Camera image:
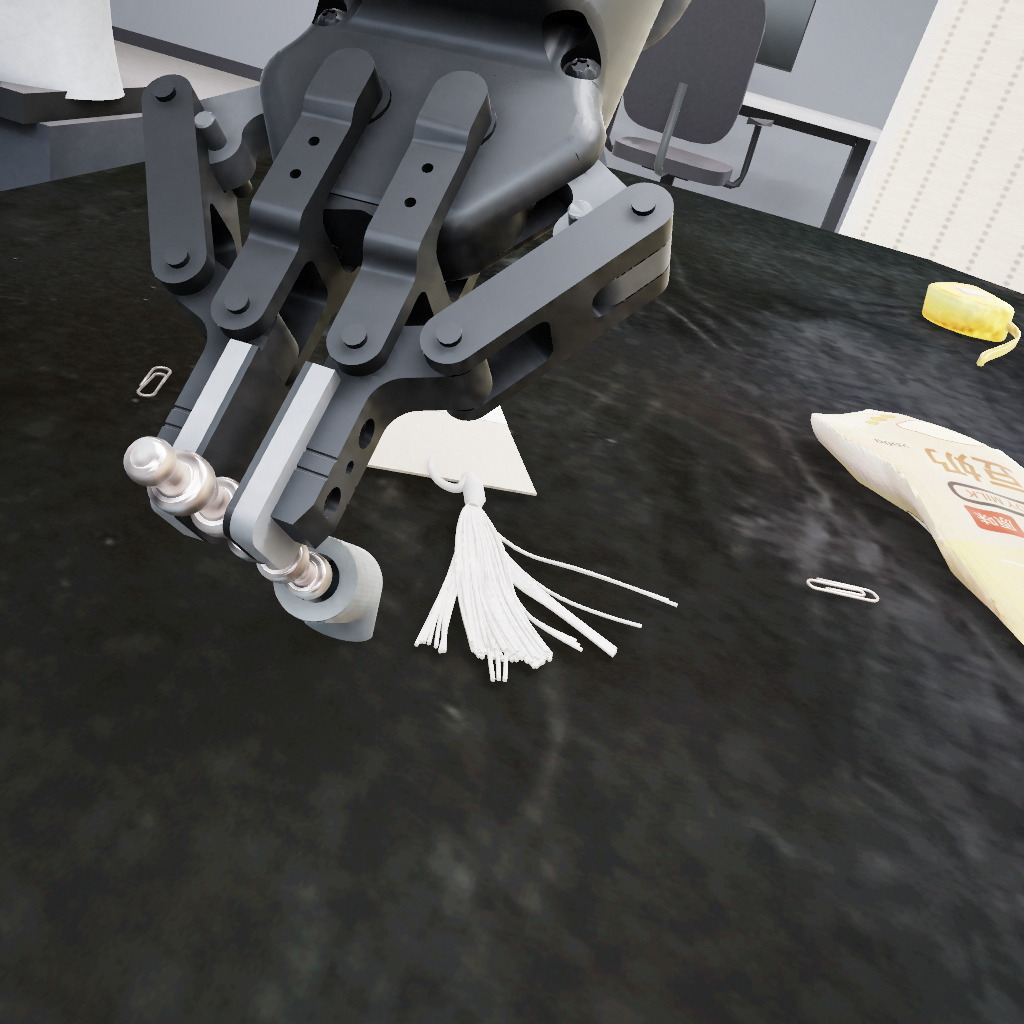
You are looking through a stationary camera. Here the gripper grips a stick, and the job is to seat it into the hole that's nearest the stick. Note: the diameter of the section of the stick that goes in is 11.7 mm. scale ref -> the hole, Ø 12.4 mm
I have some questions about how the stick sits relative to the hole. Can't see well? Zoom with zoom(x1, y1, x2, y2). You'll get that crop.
zoom(250, 540, 360, 650)
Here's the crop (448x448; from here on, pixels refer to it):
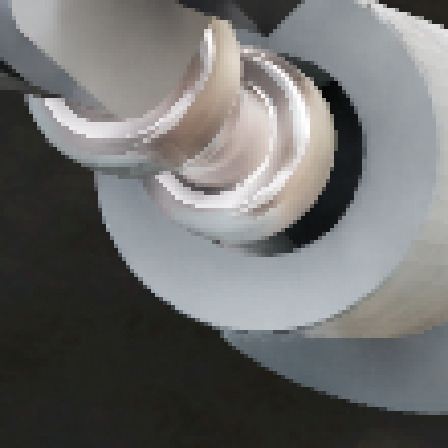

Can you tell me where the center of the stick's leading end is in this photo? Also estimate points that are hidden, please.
(250, 154)

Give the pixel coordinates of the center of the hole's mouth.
(265, 154)

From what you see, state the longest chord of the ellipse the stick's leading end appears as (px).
193

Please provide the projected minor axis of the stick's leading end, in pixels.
173

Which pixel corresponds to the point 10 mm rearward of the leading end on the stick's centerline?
(190, 114)

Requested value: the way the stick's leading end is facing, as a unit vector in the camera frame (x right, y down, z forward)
[0.14, 0.30, 0.94]

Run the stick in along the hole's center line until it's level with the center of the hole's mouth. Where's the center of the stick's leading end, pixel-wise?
(261, 157)

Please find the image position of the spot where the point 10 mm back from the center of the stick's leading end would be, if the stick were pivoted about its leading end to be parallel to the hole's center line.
(199, 145)

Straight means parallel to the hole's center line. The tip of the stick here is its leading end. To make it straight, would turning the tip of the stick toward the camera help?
No

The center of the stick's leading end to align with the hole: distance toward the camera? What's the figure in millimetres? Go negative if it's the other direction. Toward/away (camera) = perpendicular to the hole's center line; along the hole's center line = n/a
0

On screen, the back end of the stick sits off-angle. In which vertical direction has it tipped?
Up

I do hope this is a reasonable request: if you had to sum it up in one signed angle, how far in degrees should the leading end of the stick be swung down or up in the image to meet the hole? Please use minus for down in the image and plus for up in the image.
+10°
